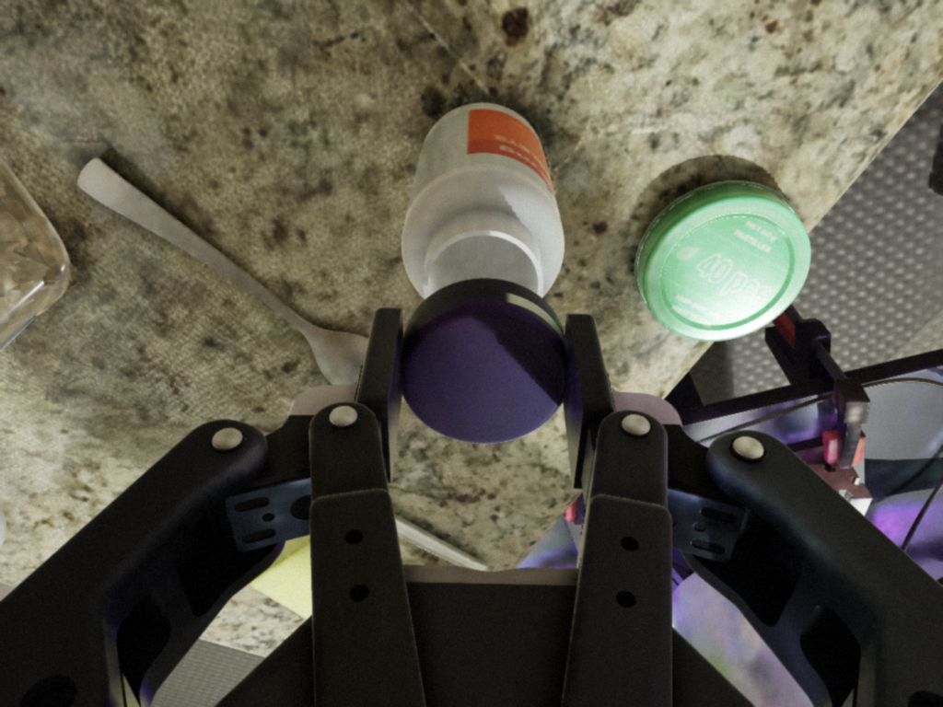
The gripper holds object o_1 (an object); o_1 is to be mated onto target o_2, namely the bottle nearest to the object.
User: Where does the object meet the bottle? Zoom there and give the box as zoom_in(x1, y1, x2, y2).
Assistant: zoom_in(320, 190, 610, 480)
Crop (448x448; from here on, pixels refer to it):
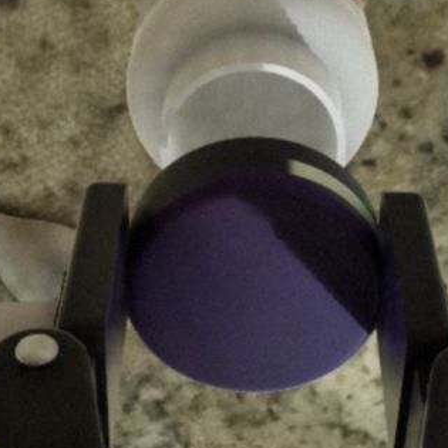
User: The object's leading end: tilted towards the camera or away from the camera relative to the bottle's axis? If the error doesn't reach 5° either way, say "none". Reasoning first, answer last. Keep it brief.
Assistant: If it were straight, the object would be seen about 34° from end-on
It's seen about 34° from end-on
Its tail end leans 34 - 34 = 0°
Final answer: none
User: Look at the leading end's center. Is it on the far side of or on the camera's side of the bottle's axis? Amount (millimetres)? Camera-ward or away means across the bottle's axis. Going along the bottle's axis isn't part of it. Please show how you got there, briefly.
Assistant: Leading end at (253, 245), bottle at (252, 149)
Gap along the axis ≈ 28.4 mm
Pushed straight on, it lands at (253, 158)
Its miss has a component of 9.6 px away from the camera
Scale that way ≈ 4.8 px/mm
Offset = 9.6 / 4.8 = 2.0 mm
Final answer: 2.0 mm to the far side
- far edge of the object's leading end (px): (254, 341)
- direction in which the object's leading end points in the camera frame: [0.01, -0.57, 0.82]
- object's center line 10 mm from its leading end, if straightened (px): (254, 281)
